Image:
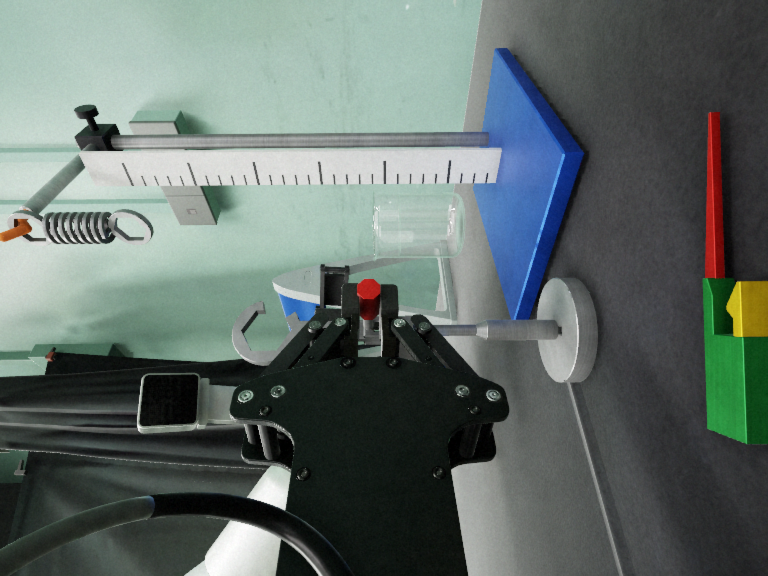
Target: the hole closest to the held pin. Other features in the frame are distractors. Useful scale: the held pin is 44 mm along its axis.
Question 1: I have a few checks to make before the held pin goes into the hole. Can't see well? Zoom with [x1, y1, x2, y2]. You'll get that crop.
[320, 280, 420, 380]
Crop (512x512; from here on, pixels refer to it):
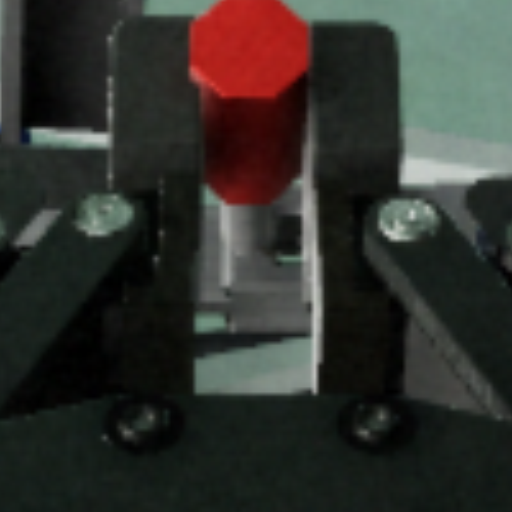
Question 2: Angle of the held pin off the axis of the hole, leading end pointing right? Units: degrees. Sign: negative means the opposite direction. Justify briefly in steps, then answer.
Leading end at (246, 246)
30 mm back along its center line: (249, 116)
If it were straight, that would be at (244, 117)
The difference has a component of 5.0 px right
At about 11.26 px/mm, that's 5.0 / 11.26 = 0.4 mm
Its tail end leans asin(0.4 / 30) = 1° that way, so its leading end points left
Answer: -1
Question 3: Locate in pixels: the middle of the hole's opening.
(291, 234)
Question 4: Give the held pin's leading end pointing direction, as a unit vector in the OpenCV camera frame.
[-0.04, 0.47, 0.88]
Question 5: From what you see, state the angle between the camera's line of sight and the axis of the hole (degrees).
23
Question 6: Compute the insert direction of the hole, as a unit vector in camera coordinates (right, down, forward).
[-0.02, 0.46, 0.89]
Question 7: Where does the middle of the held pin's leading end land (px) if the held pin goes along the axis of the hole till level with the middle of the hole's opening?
(246, 251)
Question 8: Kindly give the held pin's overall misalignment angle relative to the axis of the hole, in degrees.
1
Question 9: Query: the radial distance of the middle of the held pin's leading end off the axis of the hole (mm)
4.9
